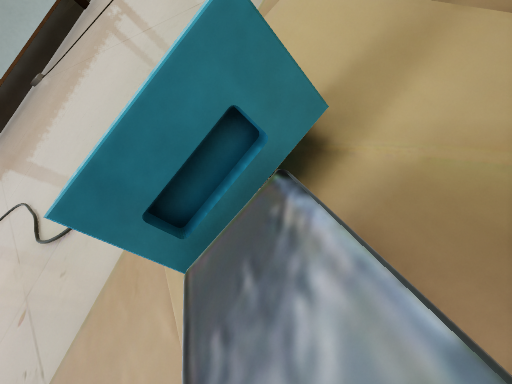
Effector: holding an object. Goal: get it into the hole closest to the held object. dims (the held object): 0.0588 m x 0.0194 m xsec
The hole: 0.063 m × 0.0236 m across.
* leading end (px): (245, 230)
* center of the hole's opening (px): (207, 177)
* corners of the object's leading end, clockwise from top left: (278, 166), (306, 191), (217, 286), (184, 270)
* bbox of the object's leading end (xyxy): [184, 166, 306, 286]
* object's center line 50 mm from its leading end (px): (289, 347)
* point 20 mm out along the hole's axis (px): (218, 196)
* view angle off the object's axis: 35°
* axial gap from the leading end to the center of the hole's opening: 22 mm
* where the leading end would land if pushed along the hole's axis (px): (229, 205)
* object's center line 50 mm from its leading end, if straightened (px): (315, 341)
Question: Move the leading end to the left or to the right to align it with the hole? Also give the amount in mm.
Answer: left, 9 mm
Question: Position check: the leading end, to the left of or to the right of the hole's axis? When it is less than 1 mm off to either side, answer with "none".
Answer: right
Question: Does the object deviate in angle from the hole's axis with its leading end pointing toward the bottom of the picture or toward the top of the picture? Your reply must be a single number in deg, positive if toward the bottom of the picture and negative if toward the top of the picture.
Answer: 1
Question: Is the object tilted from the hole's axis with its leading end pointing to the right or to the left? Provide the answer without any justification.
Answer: right
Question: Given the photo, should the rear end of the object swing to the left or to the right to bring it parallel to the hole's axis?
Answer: right
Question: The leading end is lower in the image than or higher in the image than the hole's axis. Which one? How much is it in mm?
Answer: lower, 16 mm
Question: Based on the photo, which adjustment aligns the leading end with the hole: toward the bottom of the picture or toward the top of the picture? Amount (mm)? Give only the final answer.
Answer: up, 16 mm
